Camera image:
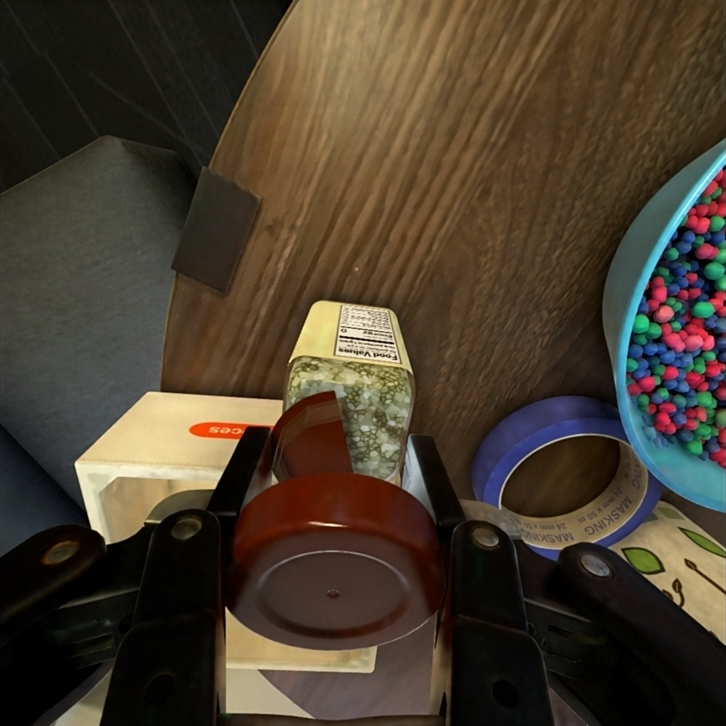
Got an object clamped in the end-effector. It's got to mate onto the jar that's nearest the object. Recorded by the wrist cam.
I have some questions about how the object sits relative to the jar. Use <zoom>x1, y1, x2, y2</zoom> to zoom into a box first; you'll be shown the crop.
<zoom>110, 340, 470, 700</zoom>
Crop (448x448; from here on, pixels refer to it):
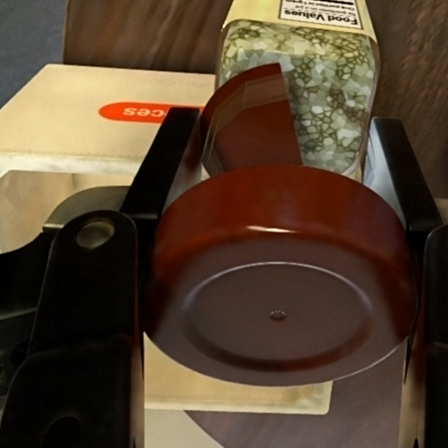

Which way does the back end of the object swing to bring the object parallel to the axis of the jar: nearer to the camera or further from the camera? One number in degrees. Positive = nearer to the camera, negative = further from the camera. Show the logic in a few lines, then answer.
If it were straight, the object would be seen about 48° from end-on
It's seen about 55° from end-on
Its back end leans 55 - 48 = 7° further from the camera, so its leading end points nearer to the camera
Answer: 7

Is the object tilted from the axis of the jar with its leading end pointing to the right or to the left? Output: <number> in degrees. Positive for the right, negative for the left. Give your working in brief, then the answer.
Leading end at (280, 252)
10 mm back along its center line: (278, 308)
If it were straight, that would be at (277, 303)
The difference has a component of 0.9 px to the right
At about 6.24 px/mm, that's 0.9 / 6.24 = 0.1 mm
Its back end leans asin(0.1 / 10) = 1° that way, so its leading end points to the left
Answer: -1

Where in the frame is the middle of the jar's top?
(287, 170)

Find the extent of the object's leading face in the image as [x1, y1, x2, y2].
[153, 163, 406, 321]

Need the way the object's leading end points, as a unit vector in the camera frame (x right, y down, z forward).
[-0.02, -0.51, 0.86]

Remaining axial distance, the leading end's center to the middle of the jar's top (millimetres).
22.4 mm

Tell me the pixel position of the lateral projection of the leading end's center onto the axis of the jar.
(283, 253)

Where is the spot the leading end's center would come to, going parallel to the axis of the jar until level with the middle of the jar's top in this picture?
(286, 169)
